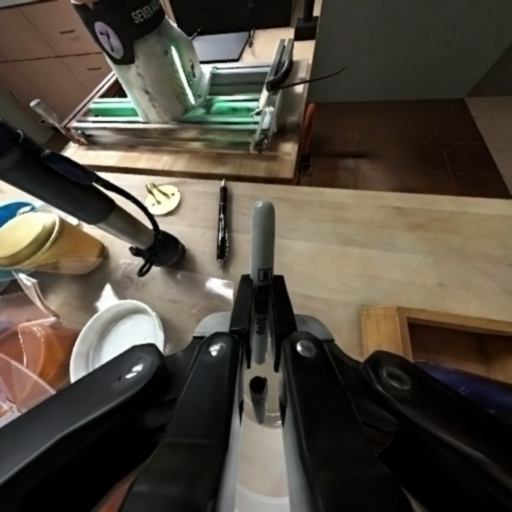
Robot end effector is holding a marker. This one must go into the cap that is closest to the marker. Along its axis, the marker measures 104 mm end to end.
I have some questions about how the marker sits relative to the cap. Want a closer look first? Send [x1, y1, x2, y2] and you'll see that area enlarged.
[180, 290, 300, 410]
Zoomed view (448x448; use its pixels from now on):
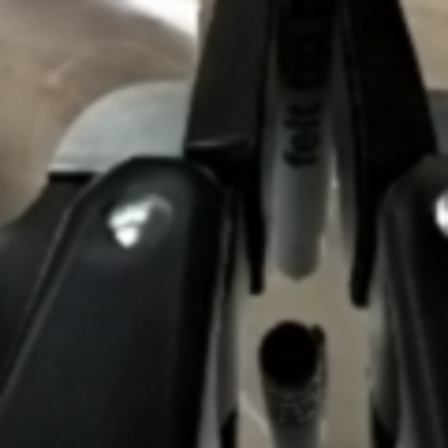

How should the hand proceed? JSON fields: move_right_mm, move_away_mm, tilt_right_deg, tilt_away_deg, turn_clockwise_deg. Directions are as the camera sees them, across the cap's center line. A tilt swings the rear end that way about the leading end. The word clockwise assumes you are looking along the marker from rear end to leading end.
{"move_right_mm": -2.8, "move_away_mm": 2.4, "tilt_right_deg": -4, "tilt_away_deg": 0, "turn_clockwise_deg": 0}
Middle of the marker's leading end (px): (296,278)
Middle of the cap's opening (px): (288,352)
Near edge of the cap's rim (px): (291,385)
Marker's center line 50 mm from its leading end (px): (302,55)
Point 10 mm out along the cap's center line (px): (285,322)
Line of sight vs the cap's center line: 27 deg
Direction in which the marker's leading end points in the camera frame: [-0.01, 0.92, 0.38]
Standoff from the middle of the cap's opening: 27 mm
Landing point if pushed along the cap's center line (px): (303,364)
